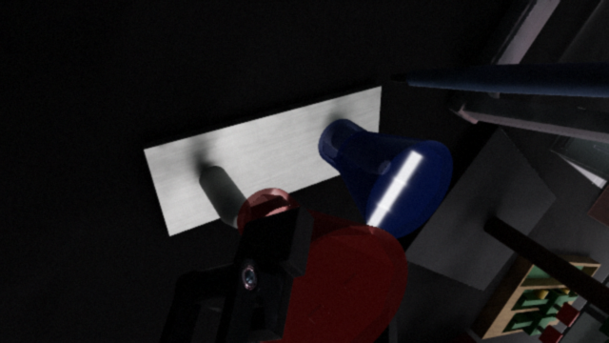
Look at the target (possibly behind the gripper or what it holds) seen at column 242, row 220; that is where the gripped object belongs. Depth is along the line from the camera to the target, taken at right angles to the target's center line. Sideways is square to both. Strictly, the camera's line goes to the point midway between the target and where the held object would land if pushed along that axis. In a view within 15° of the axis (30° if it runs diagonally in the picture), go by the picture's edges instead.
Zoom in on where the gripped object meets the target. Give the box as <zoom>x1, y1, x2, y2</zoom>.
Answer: <zoom>220, 160, 320, 260</zoom>
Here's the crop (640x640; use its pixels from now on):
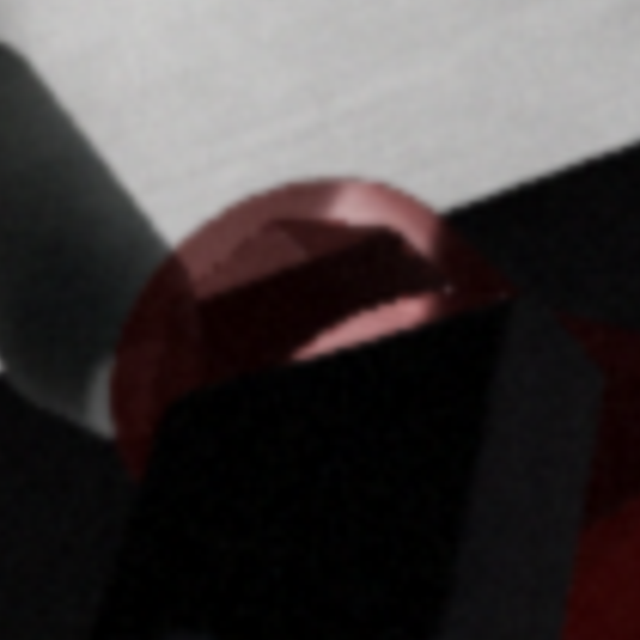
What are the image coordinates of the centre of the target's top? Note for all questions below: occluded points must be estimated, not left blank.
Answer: [143, 388]
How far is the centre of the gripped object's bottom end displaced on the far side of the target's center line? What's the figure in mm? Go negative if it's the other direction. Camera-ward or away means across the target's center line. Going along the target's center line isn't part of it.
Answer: 4.3
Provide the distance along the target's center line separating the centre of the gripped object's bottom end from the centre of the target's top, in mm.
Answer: 2.5 mm
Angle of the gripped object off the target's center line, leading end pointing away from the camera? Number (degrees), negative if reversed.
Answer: 9
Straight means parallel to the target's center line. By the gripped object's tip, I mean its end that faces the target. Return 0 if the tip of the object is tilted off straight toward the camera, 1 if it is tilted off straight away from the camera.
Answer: 1
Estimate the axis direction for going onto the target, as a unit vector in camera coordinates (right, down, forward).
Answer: [-0.49, -0.45, 0.74]
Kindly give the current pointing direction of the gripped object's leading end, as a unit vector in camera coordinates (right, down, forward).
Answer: [-0.44, -0.34, 0.83]
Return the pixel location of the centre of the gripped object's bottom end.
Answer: [302, 362]
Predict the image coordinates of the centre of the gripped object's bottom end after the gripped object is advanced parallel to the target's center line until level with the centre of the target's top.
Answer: [286, 341]
